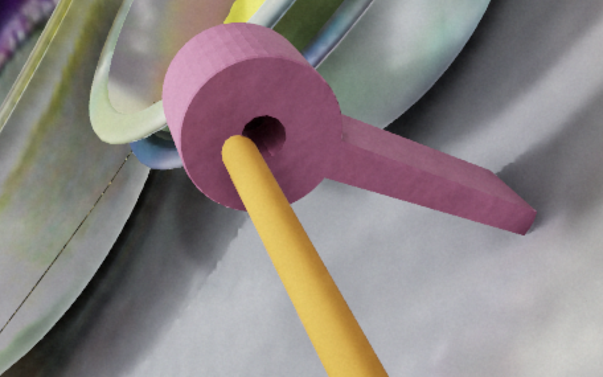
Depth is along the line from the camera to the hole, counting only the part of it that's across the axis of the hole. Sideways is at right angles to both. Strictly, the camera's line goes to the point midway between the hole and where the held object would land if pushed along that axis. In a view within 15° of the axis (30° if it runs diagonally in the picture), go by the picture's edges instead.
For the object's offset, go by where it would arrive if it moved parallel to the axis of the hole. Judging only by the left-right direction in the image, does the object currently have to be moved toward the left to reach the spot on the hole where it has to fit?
No
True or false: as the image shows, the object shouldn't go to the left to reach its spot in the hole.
True
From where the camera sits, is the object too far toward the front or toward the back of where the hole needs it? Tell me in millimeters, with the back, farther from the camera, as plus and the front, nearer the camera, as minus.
-5 mm
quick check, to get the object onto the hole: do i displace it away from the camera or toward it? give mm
away from the camera, 5 mm
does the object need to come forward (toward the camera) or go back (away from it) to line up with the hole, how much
back, 5 mm
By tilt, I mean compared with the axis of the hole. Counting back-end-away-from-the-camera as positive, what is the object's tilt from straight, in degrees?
10 degrees
